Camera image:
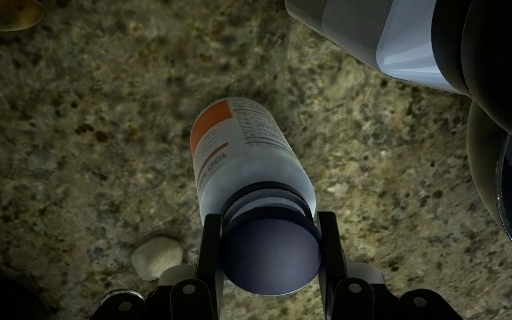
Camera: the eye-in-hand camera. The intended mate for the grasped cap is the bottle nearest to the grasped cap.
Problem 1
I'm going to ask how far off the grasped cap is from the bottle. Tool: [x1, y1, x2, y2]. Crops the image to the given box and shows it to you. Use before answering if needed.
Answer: [190, 170, 340, 320]
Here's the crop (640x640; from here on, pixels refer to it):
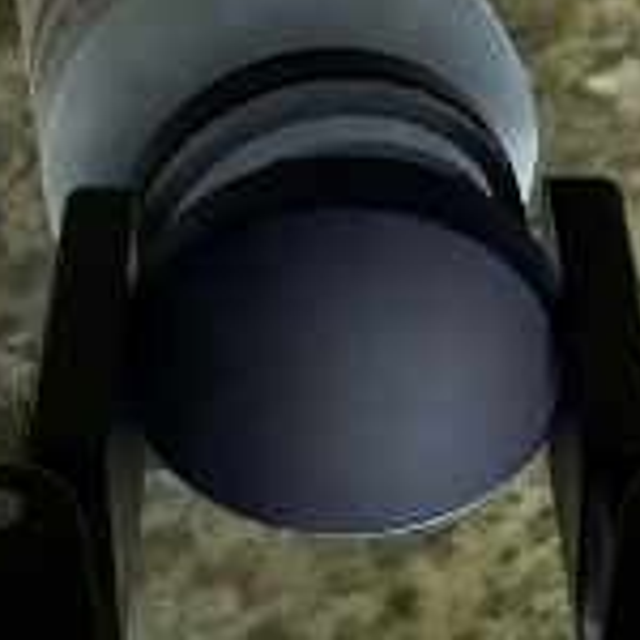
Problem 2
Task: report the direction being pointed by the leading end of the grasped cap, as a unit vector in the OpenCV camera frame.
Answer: [0.01, -0.50, 0.86]
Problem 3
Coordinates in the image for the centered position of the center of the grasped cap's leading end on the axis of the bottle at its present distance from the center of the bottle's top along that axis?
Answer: [351, 327]
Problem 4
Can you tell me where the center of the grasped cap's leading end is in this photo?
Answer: [344, 330]
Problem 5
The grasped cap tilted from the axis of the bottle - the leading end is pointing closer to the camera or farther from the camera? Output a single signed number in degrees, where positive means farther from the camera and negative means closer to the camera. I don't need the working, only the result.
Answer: -0.7
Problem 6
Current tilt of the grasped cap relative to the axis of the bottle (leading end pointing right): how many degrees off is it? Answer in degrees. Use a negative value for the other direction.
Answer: 11.7
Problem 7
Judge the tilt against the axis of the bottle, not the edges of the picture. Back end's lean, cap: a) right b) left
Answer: b
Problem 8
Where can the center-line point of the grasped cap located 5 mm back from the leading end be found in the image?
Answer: [345, 368]
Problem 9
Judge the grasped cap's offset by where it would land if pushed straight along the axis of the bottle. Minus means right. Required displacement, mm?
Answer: -0.6 mm
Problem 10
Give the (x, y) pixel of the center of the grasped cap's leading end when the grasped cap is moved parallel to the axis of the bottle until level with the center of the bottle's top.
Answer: [334, 300]
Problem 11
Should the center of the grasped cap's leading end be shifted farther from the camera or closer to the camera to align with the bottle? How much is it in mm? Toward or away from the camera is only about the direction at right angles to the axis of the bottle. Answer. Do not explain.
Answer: 0.0 mm
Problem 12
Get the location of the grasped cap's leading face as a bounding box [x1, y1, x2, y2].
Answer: [127, 153, 562, 489]
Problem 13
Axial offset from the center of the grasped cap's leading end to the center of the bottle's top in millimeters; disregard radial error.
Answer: 4.5 mm
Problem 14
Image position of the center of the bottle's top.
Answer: [341, 298]
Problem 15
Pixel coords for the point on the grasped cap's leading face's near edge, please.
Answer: [284, 158]
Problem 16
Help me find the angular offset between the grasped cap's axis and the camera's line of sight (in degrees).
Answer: 40.4
